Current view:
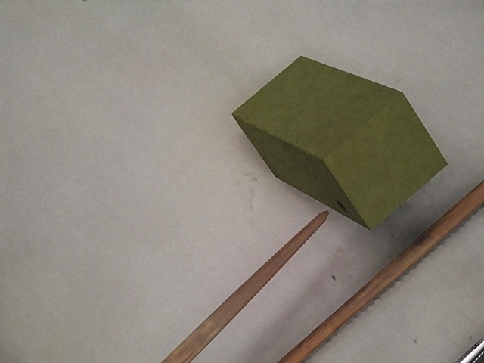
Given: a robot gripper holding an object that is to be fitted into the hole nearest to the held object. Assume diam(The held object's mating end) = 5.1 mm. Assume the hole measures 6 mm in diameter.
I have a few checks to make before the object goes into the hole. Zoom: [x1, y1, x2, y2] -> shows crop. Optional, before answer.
[250, 170, 360, 280]
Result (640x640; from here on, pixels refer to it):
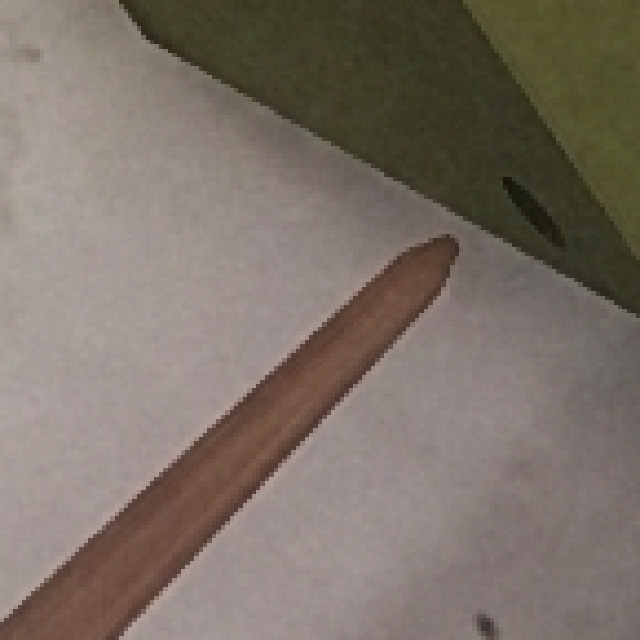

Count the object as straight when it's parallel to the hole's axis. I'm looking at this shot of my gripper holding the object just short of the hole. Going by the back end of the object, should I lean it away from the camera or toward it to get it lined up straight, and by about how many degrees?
Away from the camera, 12°

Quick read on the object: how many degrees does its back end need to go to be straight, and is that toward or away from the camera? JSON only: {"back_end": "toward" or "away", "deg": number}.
{"back_end": "away", "deg": 12}

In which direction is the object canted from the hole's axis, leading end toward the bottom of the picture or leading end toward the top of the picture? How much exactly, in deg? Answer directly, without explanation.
up, 4°

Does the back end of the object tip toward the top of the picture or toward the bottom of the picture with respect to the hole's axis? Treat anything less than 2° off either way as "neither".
down
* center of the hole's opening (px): (534, 213)
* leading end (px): (452, 241)
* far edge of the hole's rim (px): (527, 219)
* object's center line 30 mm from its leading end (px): (138, 553)
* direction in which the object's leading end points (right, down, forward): [0.68, -0.64, 0.36]
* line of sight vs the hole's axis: 78°
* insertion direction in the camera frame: [0.75, -0.64, 0.16]
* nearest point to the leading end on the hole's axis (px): (476, 263)
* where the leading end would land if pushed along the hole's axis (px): (510, 191)
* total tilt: 12°
